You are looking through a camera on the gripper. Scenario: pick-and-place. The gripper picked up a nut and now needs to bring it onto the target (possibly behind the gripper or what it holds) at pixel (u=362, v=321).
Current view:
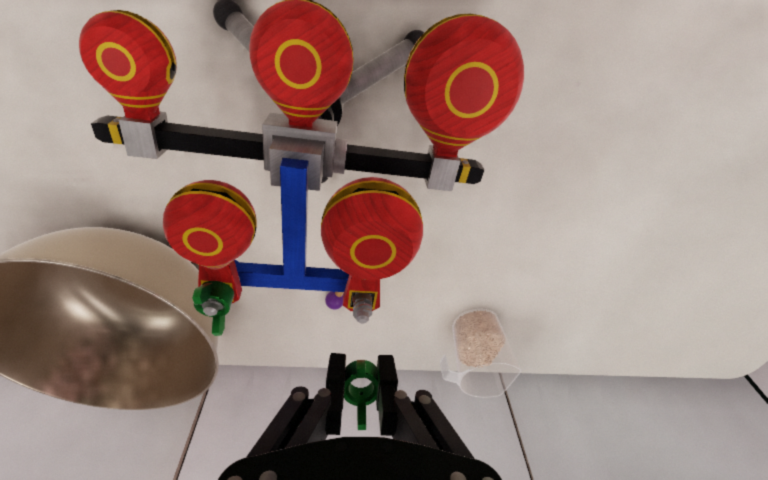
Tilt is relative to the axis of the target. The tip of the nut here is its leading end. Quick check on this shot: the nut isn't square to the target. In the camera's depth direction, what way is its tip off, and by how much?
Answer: Away from the camera, 24°
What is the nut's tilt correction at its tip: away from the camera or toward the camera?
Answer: The tip needs 24° toward the camera.
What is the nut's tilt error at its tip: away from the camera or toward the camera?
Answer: The tip is off by 24° away from the camera.
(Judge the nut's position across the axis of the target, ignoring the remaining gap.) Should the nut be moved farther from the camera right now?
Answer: No
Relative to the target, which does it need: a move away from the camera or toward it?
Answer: toward
